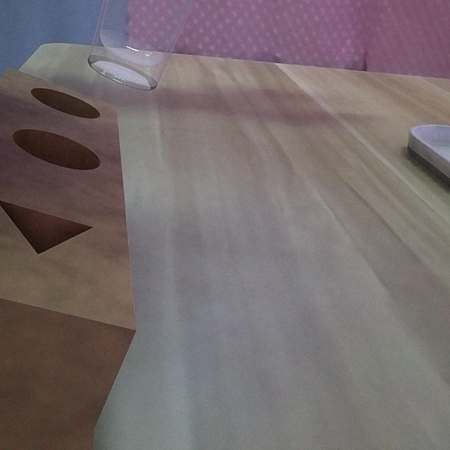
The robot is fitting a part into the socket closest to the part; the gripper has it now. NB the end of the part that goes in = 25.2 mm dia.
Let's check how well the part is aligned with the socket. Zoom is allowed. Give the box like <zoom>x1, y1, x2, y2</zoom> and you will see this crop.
<zoom>0, 0, 250, 250</zoom>
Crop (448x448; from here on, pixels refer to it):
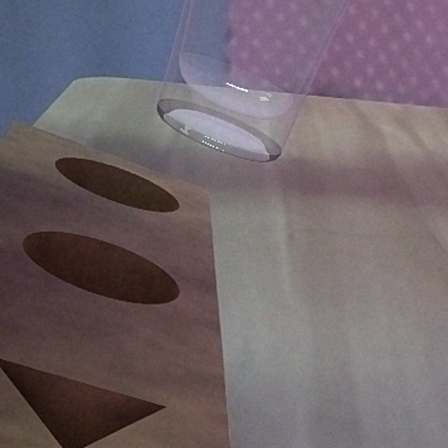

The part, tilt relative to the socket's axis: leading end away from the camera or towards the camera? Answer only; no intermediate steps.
Away

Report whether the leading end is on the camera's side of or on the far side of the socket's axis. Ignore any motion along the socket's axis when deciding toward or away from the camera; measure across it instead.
Far side

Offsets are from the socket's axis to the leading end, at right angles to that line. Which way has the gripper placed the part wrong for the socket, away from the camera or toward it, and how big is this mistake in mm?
Away from the camera, 13.7 mm.
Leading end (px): x=217, y=136
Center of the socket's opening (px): x=103, y=266
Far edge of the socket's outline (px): x=113, y=244
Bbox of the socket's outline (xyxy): [22, 231, 179, 304]
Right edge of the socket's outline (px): x=179, y=293
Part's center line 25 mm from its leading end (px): x=264, y=5
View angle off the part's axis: 77 deg
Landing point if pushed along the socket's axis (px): x=171, y=265
